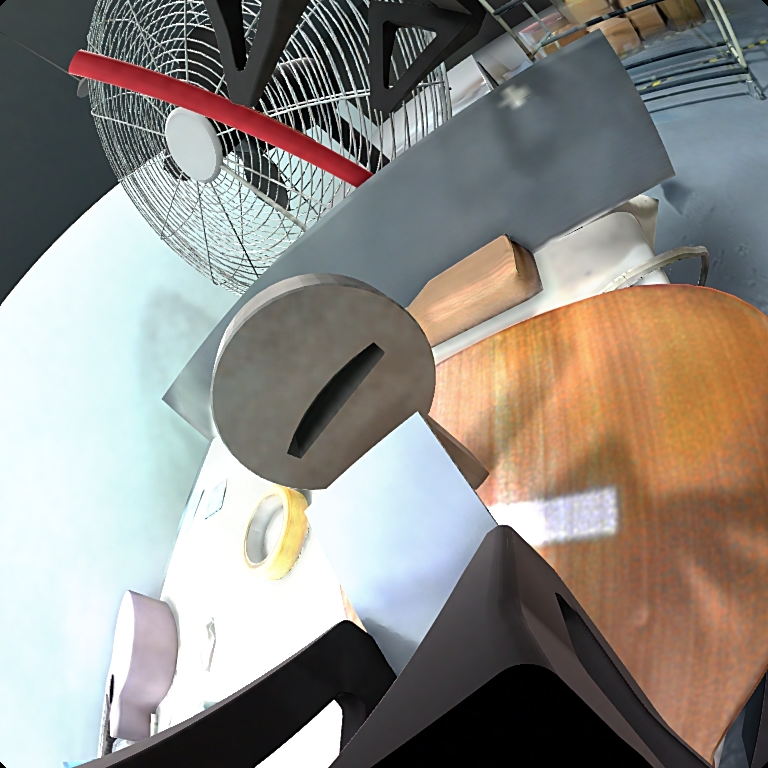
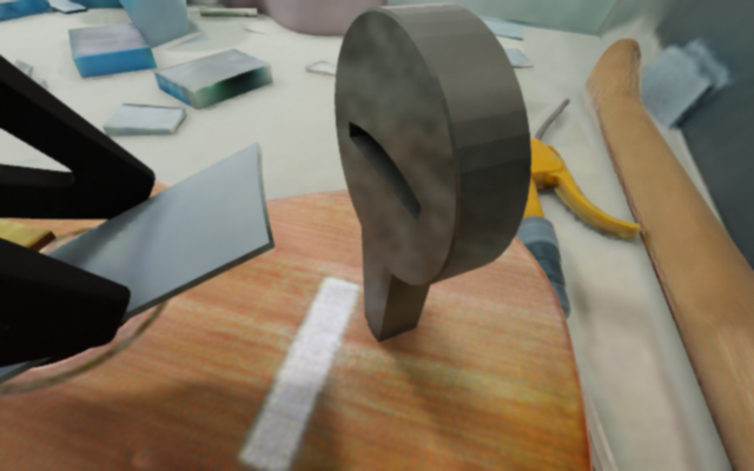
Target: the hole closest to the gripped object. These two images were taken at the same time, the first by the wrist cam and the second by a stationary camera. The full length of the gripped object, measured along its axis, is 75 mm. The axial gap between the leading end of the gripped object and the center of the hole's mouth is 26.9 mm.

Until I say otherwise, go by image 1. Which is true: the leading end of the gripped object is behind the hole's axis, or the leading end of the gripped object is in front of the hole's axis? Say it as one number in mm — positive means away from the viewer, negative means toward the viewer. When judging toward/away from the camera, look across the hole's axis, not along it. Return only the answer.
0.6
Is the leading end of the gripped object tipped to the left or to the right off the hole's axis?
left
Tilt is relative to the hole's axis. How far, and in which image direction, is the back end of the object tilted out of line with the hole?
6° to the right
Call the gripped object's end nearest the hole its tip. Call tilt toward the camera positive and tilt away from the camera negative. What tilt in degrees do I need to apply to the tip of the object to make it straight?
-26°
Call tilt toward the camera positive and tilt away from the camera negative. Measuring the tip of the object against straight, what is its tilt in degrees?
+26°
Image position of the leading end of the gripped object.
(355, 467)
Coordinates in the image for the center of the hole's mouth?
(329, 401)
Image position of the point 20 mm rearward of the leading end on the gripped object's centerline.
(406, 552)
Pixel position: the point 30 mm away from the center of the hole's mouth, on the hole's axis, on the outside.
(360, 474)
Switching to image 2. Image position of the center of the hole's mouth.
(380, 160)
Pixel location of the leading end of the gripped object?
(263, 185)
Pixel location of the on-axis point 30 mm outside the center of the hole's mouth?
(248, 188)
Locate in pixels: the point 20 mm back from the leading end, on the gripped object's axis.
(182, 227)
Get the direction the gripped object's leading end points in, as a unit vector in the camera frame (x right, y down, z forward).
[0.89, -0.44, -0.09]
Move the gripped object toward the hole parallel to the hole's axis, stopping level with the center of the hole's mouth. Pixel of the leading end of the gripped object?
(379, 160)
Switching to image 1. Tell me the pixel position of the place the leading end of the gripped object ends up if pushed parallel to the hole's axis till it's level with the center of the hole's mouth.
(329, 403)
